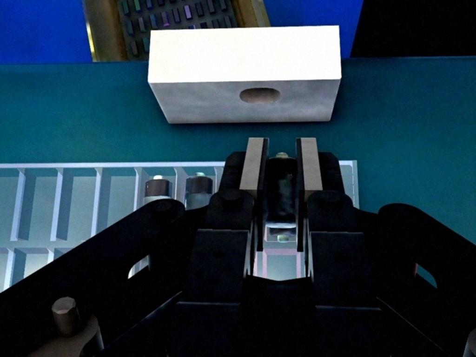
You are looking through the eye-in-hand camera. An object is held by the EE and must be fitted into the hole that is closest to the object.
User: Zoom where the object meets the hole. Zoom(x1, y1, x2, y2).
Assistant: zoom(210, 0, 460, 250)
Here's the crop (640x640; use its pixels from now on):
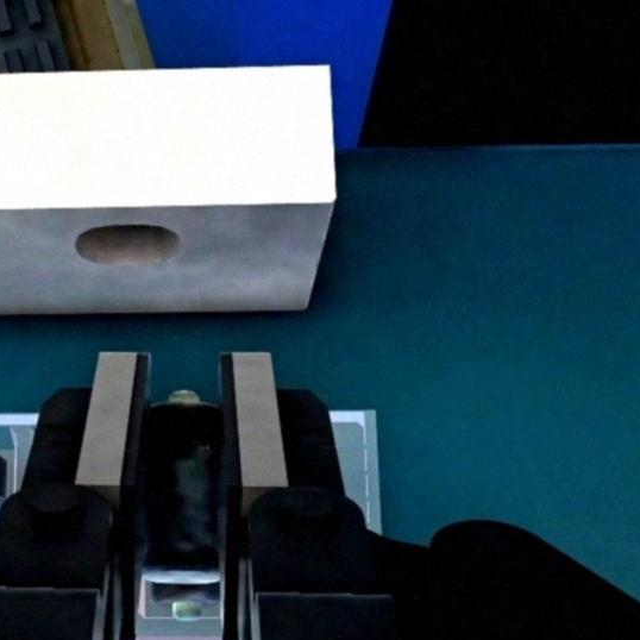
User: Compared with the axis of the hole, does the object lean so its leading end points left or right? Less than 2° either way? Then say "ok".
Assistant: ok
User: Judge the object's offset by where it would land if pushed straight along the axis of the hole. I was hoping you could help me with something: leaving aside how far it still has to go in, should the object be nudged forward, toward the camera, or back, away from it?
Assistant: back
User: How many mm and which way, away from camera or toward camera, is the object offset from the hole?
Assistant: 4.2 mm toward the camera.
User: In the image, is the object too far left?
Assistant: No
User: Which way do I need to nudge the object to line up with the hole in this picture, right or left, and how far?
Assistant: Left, 8.0 mm
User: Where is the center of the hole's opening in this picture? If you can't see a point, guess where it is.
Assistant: (128, 245)
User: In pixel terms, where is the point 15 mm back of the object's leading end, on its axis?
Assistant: (183, 496)
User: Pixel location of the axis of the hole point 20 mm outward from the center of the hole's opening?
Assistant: (128, 370)
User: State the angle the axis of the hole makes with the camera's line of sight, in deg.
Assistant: 65
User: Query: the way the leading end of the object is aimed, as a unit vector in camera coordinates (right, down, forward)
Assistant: [0.03, -0.96, 0.28]
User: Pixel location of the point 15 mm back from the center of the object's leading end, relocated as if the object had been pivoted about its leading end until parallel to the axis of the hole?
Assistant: (185, 496)
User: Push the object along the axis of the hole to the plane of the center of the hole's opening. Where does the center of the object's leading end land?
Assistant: (181, 232)
